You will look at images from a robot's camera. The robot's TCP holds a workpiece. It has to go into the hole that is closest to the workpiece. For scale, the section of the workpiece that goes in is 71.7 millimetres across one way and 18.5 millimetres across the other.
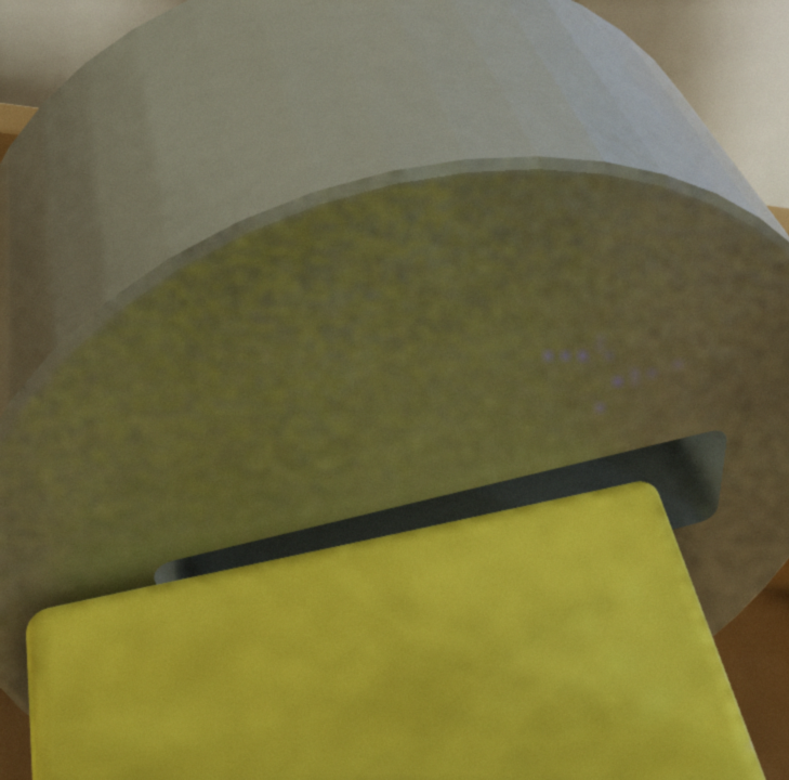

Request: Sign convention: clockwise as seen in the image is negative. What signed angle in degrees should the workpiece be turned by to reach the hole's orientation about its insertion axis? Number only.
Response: 2

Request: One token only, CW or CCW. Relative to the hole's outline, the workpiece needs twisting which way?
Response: CCW

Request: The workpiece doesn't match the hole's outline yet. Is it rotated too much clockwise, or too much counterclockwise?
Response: It's rotated too much clockwise.

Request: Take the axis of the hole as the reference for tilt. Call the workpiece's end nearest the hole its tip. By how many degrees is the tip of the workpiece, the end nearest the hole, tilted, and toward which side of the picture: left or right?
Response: 3° to the right

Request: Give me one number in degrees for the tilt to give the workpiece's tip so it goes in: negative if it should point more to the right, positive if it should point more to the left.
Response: +3°

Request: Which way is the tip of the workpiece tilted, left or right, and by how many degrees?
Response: Right, 3 degrees

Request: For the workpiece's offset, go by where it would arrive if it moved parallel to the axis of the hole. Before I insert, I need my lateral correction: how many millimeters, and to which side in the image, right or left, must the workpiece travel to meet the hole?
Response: 12 mm, right

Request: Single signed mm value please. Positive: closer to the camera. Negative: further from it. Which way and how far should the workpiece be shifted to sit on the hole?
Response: -5

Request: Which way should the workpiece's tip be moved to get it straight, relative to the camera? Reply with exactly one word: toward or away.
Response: away

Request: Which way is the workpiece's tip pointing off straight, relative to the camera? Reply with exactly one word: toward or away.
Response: toward
